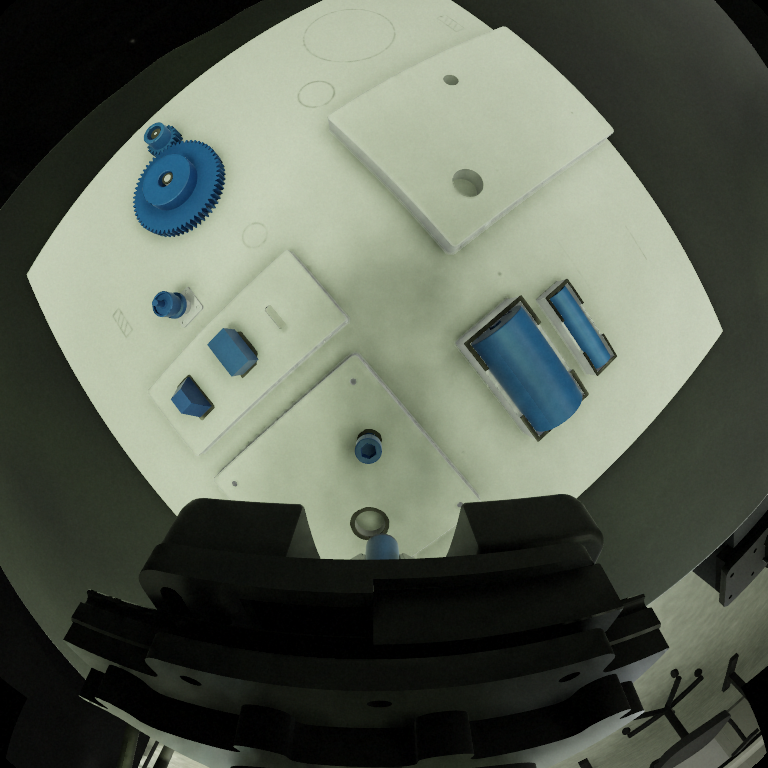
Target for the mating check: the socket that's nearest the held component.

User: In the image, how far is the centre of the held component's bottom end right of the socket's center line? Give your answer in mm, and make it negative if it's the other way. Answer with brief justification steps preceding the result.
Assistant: Leading end at (382, 547), socket at (370, 524)
Gap along the axis ≈ 24.3 mm
Pushed straight in, it lands at (381, 524)
Its miss has a component of 11.8 px right
Scale that way ≈ 1.79 px/mm
Offset = 11.8 / 1.79 = 6.6 mm
Answer: 6.6
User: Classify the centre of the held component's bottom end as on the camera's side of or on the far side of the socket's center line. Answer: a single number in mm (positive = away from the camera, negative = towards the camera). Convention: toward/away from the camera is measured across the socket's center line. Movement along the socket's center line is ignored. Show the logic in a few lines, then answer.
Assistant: Leading end at (382, 547), socket at (370, 524)
Gap along the axis ≈ 24.3 mm
Pushed straight in, it lands at (381, 524)
Its miss has a component of 0.4 px away from the camera
Scale that way ≈ 1.53 px/mm
Offset = 0.4 / 1.53 = 0.3 mm
Answer: 0.3
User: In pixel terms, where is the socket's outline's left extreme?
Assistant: (354, 523)
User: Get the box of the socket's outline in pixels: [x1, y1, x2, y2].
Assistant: [354, 510, 385, 537]
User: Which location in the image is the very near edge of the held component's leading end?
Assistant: (382, 533)
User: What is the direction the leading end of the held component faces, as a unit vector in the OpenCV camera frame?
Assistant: [-0.01, -0.02, 1.00]
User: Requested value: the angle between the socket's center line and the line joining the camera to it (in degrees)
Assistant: 29°
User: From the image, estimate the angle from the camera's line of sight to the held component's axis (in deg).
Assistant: 27°
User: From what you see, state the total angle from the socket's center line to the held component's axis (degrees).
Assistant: 5°
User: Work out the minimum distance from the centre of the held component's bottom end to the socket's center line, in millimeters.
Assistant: 6.6 mm
